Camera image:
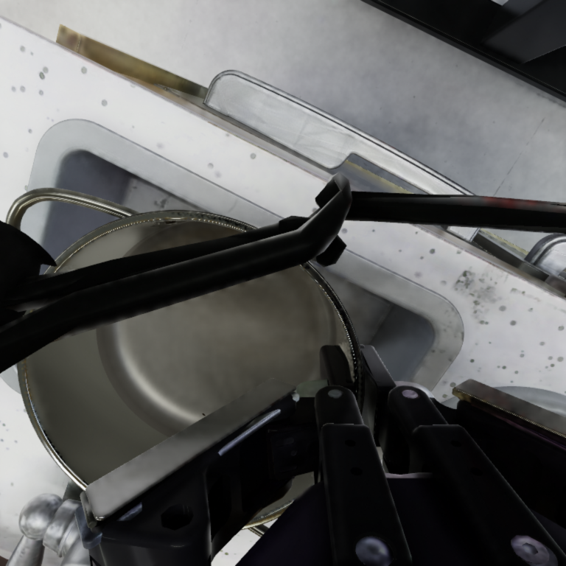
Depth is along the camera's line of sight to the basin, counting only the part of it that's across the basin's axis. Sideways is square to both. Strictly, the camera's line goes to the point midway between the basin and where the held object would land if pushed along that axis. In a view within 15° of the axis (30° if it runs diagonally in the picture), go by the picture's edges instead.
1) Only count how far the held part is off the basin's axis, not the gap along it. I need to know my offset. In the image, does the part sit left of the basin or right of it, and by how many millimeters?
Right of it, 1.7 mm
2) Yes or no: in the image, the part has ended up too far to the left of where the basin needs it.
No
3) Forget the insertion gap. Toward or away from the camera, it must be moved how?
Away from the camera
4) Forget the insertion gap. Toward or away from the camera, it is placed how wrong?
Too much toward the camera
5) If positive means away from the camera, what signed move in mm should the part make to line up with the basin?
+32.8 mm
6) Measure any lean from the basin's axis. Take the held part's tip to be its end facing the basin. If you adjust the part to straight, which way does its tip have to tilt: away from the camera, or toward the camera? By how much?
Toward the camera, 6 degrees
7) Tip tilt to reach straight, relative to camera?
6° toward the camera.
